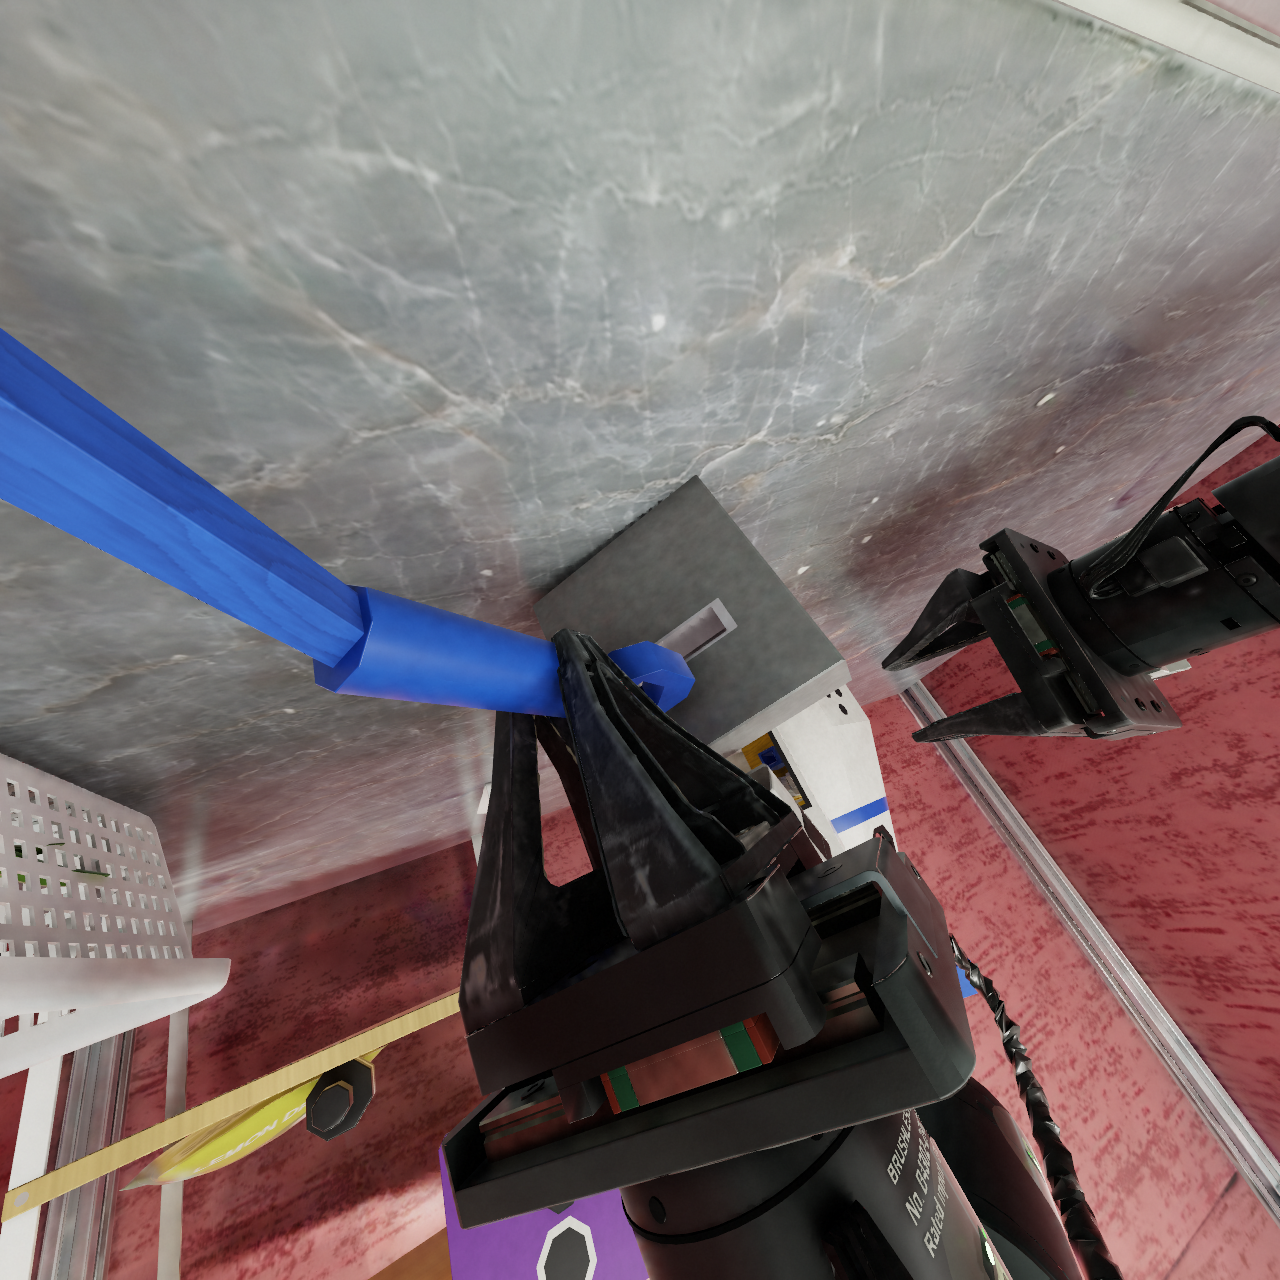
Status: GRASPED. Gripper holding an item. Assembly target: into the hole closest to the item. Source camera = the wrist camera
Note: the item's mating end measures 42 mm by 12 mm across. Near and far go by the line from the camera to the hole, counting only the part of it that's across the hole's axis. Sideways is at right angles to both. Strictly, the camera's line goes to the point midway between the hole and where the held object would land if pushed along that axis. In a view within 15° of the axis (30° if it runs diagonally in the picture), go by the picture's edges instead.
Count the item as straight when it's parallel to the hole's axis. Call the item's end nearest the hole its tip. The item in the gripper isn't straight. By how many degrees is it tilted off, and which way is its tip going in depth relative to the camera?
3°, tip toward the camera
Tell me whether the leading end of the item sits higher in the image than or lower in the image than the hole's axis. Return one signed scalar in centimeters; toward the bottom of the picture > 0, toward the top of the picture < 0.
2.2
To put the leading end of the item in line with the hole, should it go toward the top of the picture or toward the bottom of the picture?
Up
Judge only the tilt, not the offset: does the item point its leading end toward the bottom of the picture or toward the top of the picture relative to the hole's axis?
Up
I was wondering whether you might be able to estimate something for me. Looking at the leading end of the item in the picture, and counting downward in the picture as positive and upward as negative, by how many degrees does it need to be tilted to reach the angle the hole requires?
+6°
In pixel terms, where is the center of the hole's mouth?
(676, 648)
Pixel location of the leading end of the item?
(657, 700)
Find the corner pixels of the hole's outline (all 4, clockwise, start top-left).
(629, 664), (710, 606), (727, 630), (641, 689)
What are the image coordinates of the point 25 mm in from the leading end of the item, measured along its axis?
(621, 693)
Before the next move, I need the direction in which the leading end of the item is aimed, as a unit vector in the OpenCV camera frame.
[0.53, 0.21, 0.82]
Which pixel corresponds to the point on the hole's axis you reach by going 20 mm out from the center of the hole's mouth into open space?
(655, 634)
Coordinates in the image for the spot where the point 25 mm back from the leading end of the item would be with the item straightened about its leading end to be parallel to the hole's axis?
(627, 688)
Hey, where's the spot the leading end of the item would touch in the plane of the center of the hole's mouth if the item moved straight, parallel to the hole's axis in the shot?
(663, 703)
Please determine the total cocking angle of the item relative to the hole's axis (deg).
6
